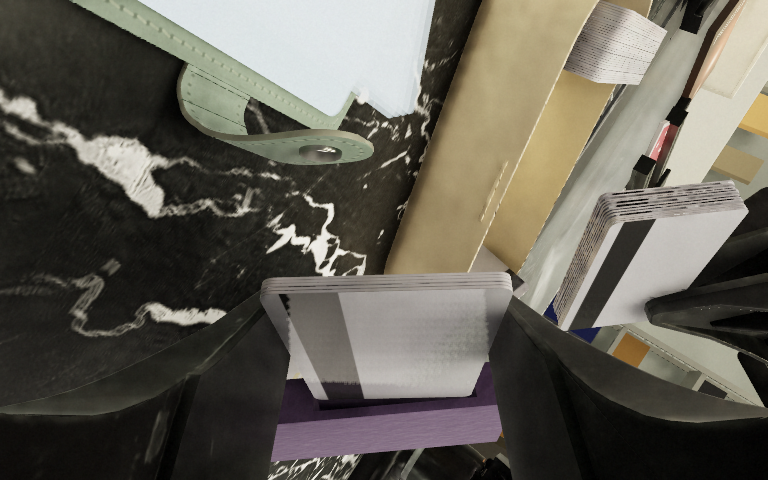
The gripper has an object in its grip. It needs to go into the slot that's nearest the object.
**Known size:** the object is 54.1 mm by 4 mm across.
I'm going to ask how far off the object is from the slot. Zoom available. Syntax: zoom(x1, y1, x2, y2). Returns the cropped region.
zoom(230, 130, 540, 440)
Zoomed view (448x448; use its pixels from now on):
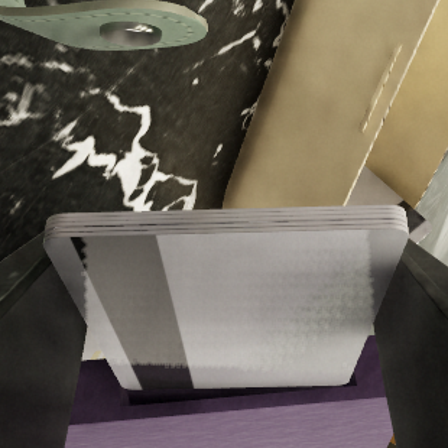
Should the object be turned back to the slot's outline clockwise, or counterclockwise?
counterclockwise
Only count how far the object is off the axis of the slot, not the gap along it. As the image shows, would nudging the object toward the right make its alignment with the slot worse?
No
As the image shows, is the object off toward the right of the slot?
No
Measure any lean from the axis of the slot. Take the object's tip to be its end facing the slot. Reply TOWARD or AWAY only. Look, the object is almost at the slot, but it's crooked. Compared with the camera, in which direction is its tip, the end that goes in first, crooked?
AWAY
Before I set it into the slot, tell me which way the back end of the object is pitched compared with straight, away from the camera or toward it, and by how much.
Toward the camera by 6°
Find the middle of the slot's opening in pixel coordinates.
[237, 381]
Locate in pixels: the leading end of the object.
[235, 379]
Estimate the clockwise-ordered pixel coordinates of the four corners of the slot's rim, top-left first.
[120, 377], [351, 357], [357, 385], [120, 406]
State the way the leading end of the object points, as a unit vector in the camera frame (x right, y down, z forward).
[0.03, 0.52, 0.85]
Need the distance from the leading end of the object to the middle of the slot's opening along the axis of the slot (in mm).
1.5
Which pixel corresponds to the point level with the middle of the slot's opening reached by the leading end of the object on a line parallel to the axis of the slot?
[235, 381]
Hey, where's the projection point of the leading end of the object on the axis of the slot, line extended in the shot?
[237, 379]
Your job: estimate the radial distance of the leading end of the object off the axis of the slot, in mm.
0.6
